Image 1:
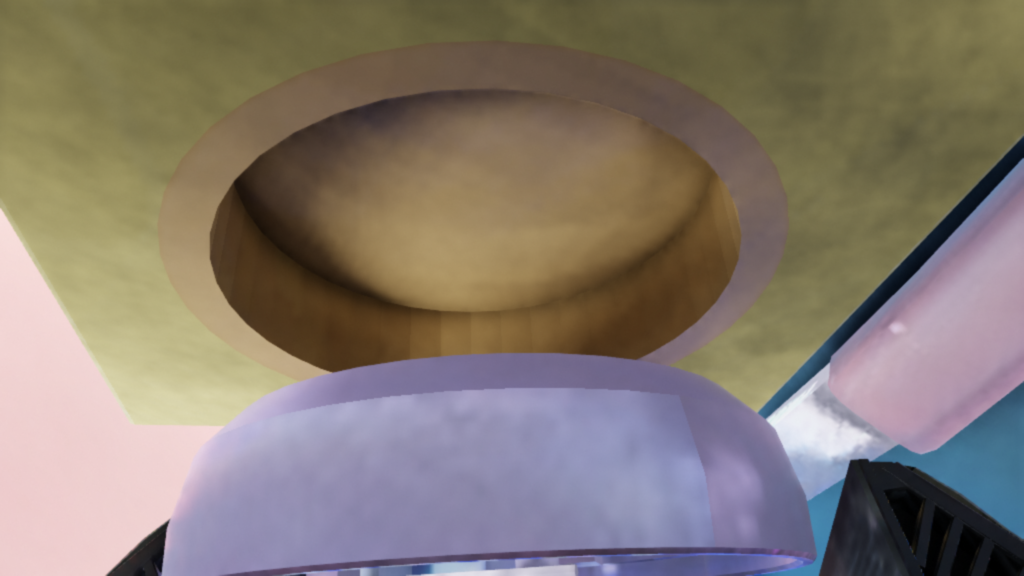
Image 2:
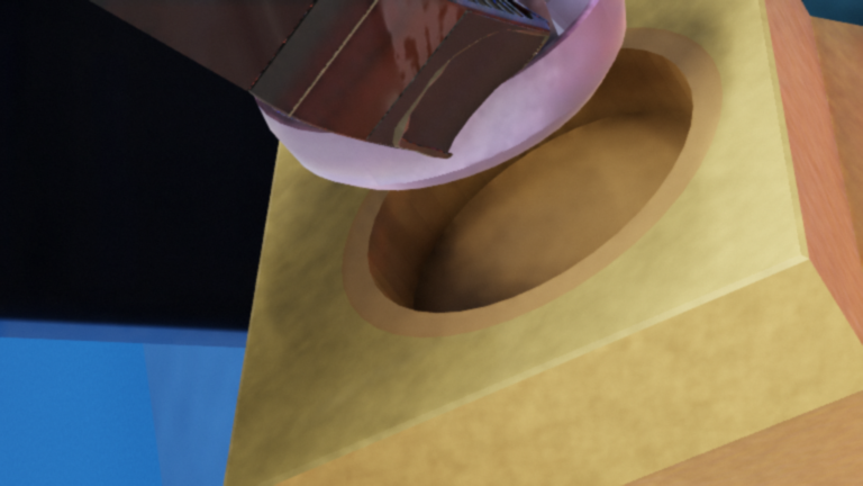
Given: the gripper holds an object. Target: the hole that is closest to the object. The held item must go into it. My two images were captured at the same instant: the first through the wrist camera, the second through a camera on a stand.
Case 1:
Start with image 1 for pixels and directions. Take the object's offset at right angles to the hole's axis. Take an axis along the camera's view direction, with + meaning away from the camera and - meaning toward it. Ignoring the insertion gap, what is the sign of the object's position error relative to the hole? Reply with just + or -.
-
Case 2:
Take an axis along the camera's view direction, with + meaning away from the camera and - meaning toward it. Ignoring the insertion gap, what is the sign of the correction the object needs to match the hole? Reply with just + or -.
+
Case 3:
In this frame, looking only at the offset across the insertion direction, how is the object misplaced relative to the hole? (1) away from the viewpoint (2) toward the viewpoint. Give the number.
2
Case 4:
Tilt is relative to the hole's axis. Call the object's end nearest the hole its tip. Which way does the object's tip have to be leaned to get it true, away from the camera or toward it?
Away
